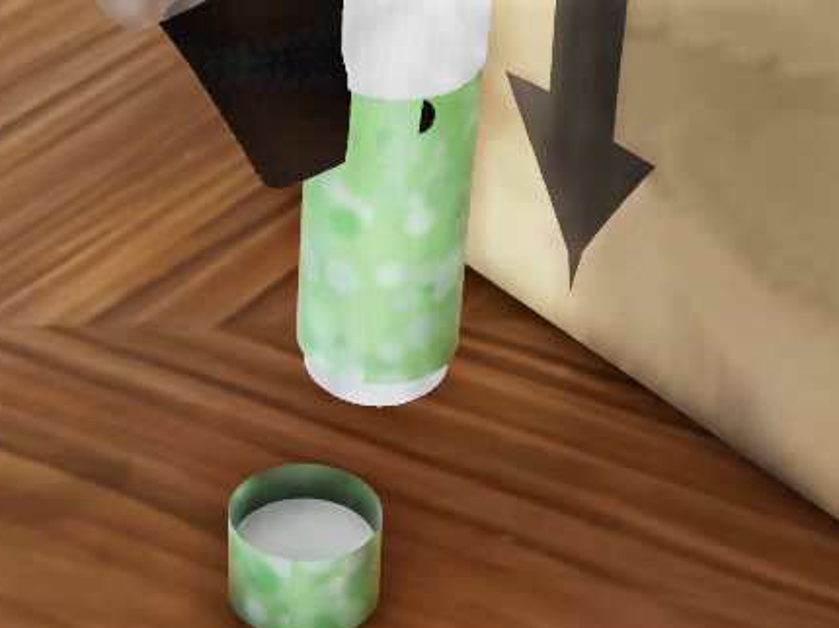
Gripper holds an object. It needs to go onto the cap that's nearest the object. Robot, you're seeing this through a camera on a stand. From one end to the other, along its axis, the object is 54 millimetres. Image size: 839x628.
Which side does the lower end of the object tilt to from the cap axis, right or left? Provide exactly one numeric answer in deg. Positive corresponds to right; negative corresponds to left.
-1

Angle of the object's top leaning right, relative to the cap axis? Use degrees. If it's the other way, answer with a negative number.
1

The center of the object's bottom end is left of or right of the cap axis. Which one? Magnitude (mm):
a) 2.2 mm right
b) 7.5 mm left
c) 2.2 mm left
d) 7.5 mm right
d

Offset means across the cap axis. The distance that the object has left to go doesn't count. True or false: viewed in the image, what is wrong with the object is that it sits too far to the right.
True

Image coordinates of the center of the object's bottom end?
[375, 367]

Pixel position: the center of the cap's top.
[305, 541]

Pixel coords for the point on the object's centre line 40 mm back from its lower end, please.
[391, 69]

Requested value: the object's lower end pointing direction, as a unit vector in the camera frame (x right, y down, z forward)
[-0.02, 0.76, 0.65]

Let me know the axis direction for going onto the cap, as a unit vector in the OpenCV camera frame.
[-0.01, 0.77, 0.64]

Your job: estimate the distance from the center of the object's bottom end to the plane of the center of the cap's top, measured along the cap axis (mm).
26.5 mm

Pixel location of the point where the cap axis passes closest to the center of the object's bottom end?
[309, 366]

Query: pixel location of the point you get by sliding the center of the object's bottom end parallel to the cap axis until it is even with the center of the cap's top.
[368, 542]
